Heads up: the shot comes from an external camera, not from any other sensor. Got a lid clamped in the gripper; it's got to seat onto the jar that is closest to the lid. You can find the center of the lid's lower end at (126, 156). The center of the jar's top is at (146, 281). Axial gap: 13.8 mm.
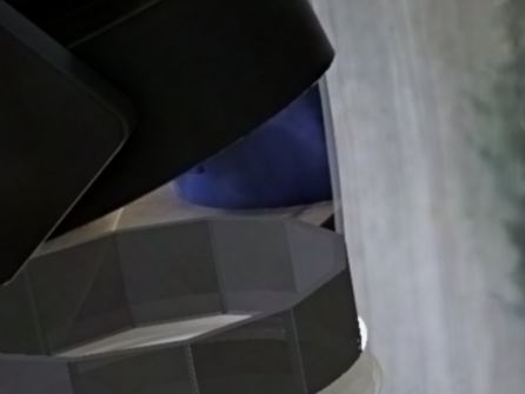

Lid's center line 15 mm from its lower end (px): (56, 35)
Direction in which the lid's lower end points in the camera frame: [0.41, 0.85, 0.32]
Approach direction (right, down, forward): [0.11, 0.94, 0.32]
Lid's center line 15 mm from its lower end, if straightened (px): (98, 23)
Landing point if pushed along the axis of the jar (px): (149, 274)

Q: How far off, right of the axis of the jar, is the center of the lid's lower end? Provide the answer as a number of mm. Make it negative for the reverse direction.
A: 0.5

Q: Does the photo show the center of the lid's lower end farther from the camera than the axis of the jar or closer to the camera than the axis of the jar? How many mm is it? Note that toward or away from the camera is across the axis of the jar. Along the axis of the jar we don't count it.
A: Farther, 2.4 mm

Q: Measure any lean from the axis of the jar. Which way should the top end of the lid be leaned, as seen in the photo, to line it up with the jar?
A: Right

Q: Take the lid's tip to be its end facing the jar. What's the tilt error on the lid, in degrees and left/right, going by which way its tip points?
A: 18° right
